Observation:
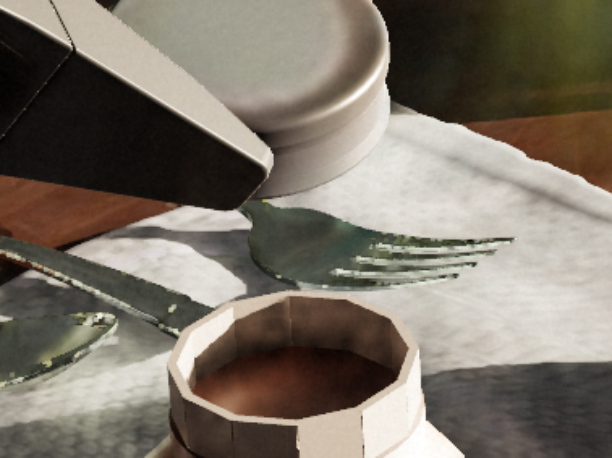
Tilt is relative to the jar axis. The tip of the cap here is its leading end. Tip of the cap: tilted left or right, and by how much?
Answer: Left by 3°
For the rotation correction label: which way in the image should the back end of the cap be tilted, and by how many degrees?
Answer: Left, 3°
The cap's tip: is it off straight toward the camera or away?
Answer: Away, by 11°.
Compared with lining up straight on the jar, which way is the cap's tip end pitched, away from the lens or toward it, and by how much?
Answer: Away from the lens, 11°
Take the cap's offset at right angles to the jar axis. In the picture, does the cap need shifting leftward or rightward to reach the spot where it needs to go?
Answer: It needs shifting rightward.
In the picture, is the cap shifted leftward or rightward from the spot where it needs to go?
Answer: It's shifted leftward.
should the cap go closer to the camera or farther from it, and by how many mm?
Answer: closer to the camera, 19 mm
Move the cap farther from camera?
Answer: No
